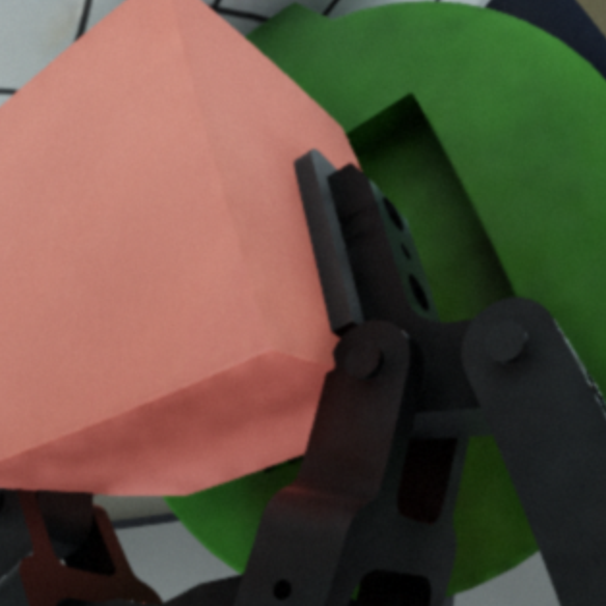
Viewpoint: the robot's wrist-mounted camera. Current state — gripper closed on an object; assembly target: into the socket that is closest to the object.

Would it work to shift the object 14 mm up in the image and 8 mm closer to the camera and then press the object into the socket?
Yes. It's already straight, so go ahead.

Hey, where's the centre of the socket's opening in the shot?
(345, 281)

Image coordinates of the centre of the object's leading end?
(268, 313)

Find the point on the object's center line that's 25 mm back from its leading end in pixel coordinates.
(204, 290)

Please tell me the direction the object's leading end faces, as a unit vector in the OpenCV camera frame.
[0.62, 0.35, 0.70]

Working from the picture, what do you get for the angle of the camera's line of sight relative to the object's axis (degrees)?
35

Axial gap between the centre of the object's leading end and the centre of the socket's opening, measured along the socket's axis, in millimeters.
14 mm

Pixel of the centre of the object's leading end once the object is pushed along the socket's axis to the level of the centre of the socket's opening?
(299, 323)
